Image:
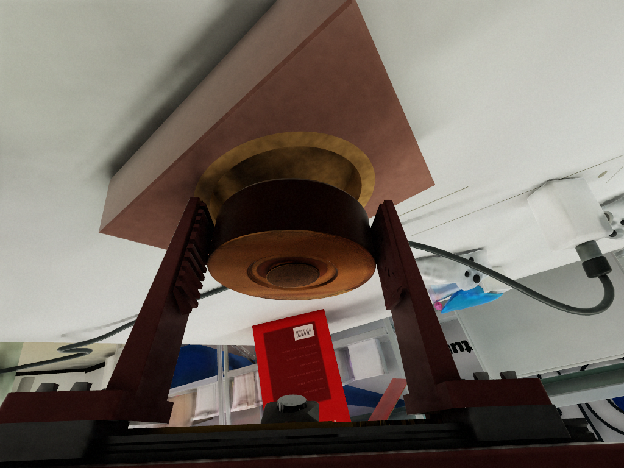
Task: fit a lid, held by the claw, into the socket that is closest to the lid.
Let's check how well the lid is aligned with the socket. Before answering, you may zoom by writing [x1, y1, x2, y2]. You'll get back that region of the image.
[150, 60, 400, 310]
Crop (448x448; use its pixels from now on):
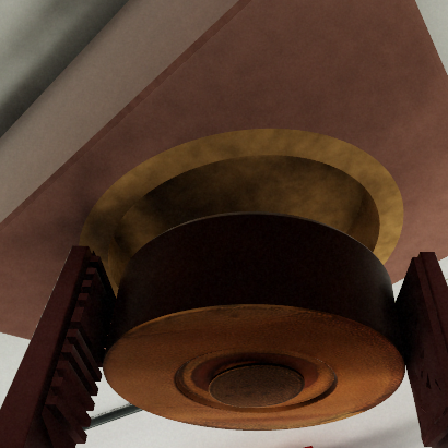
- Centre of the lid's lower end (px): (258, 298)
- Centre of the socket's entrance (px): (250, 260)
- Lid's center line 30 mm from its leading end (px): (256, 390)
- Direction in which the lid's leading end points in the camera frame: [-0.02, -0.85, 0.53]
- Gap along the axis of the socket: 15 mm
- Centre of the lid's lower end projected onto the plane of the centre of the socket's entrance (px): (250, 260)
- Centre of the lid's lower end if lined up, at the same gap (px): (258, 299)

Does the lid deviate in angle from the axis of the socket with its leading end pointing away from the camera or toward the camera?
Away

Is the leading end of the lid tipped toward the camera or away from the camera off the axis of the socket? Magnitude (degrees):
Away, 3°

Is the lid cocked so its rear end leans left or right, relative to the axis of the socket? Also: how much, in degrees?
Left, 11°

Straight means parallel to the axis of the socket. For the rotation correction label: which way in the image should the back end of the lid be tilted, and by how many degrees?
Right, 11°
